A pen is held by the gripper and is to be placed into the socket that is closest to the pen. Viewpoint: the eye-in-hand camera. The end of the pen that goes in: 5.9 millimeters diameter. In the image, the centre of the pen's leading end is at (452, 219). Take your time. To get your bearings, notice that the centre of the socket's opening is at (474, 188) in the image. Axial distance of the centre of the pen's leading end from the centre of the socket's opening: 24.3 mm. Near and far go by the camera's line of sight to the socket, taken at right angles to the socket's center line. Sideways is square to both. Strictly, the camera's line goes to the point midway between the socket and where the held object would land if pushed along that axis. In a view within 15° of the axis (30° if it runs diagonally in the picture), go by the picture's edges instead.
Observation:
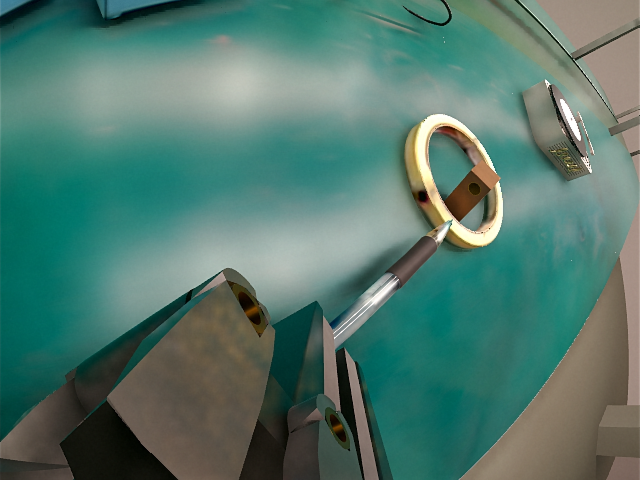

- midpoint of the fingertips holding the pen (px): (314, 354)
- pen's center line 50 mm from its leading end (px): (401, 271)
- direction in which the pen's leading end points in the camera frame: [0.70, -0.48, 0.53]
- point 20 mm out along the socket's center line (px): (460, 203)
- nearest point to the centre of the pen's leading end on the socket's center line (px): (457, 206)
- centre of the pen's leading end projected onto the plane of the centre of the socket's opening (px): (470, 201)

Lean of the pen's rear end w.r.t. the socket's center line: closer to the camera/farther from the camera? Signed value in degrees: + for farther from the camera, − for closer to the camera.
-1

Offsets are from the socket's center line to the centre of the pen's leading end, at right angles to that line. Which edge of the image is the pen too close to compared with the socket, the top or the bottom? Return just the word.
bottom

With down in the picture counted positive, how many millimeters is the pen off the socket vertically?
3.0 mm

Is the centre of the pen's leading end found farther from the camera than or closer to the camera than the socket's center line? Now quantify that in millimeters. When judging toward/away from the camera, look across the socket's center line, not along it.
farther, 8.2 mm
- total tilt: 1°
